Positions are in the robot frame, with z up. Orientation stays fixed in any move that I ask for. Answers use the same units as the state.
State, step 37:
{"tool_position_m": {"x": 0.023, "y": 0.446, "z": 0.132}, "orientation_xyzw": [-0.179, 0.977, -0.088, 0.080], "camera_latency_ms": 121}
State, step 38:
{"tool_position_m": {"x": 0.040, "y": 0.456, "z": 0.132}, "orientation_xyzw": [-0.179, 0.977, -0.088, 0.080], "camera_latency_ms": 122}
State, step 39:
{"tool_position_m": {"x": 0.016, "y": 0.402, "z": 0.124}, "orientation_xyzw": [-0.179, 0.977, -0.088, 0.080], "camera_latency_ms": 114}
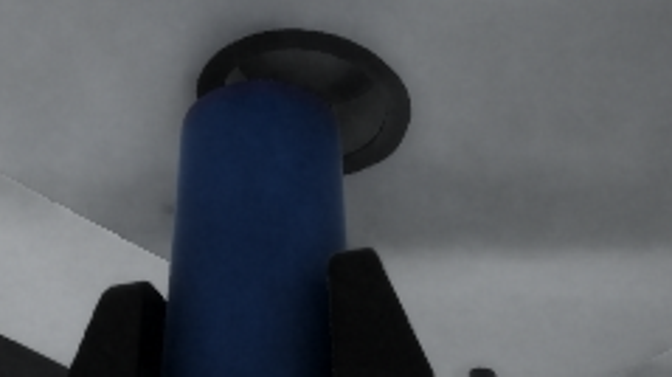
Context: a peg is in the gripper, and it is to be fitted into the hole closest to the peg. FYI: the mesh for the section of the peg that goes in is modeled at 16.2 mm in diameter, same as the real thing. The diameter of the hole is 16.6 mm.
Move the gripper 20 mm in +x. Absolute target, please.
{"x": 0.036, "y": 0.402, "z": 0.124}
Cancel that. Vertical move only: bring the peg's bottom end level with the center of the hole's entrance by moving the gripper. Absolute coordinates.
{"x": 0.016, "y": 0.402, "z": 0.122}
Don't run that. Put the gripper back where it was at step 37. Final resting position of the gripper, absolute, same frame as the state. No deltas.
{"x": 0.023, "y": 0.446, "z": 0.132}
